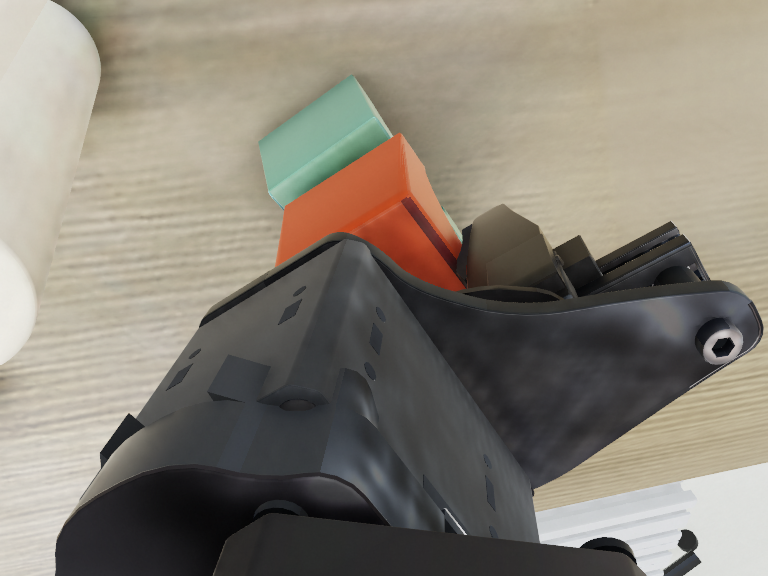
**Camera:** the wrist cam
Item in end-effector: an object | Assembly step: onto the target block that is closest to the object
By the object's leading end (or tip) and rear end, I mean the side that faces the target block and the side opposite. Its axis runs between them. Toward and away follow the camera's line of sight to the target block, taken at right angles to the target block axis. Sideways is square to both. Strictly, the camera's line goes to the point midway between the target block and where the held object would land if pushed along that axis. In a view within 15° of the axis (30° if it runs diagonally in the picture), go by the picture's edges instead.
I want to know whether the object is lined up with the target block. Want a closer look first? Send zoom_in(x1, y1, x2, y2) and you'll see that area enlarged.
zoom_in(150, 10, 570, 430)
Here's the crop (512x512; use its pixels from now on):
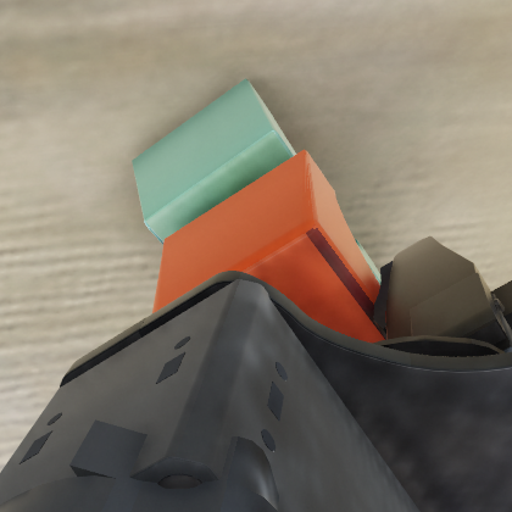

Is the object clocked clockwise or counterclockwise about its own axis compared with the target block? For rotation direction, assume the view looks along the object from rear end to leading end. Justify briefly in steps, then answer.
Across its leading end, its midline runs from (257, 346) to (390, 269)
Matched to the target block, that would run from (255, 344) to (391, 270)
So it's rolled about 2° counterclockwise
Final answer: Counterclockwise

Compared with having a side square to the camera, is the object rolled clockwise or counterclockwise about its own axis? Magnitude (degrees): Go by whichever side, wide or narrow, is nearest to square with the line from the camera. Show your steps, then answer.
Across its leading end, its midline runs from (257, 346) to (390, 269)
Square to the camera, that would run from (243, 320) to (400, 297)
So it's rolled about 25° counterclockwise
Final answer: Counterclockwise, 25°

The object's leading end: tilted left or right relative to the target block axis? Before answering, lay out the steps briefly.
Leading end at (321, 308)
10 mm back along its center line: (326, 338)
If it were straight, that would be at (335, 339)
The difference has a component of 8.6 px left
At about 5.38 px/mm, that's 8.6 / 5.38 = 1.6 mm
Its rear end leans asin(1.6 / 10) = 9° that way, so its leading end points right
Final answer: Right

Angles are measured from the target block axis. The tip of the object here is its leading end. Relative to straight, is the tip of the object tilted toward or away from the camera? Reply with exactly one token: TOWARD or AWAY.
AWAY

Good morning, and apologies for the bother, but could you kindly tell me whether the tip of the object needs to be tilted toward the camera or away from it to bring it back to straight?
Toward

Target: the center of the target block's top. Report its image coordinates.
(290, 281)

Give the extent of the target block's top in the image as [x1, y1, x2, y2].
[140, 127, 414, 400]

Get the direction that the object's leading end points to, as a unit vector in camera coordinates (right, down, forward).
[-0.04, -0.57, 0.82]

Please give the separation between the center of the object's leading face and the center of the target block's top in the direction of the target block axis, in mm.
12.1 mm

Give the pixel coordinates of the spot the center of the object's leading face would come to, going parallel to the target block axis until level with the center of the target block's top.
(306, 276)
